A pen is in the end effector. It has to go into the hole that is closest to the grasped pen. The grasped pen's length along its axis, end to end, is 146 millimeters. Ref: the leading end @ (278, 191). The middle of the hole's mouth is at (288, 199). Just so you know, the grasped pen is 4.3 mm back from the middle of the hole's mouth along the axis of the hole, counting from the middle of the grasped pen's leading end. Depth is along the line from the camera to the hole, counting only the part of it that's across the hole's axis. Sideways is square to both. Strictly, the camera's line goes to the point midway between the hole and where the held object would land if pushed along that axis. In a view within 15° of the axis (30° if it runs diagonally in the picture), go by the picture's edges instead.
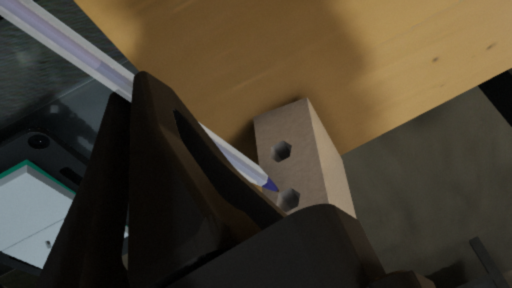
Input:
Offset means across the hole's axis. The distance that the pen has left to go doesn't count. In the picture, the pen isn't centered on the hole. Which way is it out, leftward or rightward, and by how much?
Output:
Leftward, 1 mm
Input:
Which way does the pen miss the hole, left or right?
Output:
left
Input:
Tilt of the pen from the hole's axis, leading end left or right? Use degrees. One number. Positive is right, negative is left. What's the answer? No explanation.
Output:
10
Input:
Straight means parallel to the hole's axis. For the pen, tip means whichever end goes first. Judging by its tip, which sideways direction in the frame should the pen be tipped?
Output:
Left
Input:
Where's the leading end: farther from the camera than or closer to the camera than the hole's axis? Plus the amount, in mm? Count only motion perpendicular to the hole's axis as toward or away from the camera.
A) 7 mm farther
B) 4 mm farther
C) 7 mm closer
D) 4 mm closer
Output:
B
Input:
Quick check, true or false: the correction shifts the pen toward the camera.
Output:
True
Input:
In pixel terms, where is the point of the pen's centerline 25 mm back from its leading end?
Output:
(245, 168)
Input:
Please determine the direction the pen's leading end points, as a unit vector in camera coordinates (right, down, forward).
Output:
[0.53, 0.41, 0.74]
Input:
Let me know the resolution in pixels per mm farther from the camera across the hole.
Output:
2.0
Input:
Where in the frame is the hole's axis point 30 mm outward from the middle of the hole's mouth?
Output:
(259, 164)
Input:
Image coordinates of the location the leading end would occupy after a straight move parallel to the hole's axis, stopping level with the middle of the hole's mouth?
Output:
(282, 195)
